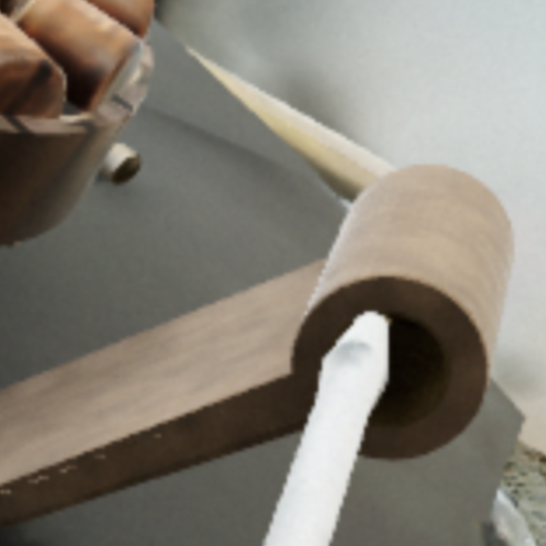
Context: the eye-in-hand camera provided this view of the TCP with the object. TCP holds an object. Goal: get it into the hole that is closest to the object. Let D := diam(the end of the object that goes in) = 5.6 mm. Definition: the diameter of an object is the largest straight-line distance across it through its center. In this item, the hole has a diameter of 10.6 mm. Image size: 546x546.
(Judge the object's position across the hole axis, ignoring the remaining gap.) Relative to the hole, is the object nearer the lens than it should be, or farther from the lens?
Nearer
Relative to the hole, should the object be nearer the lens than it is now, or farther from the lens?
Farther
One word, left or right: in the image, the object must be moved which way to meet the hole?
right
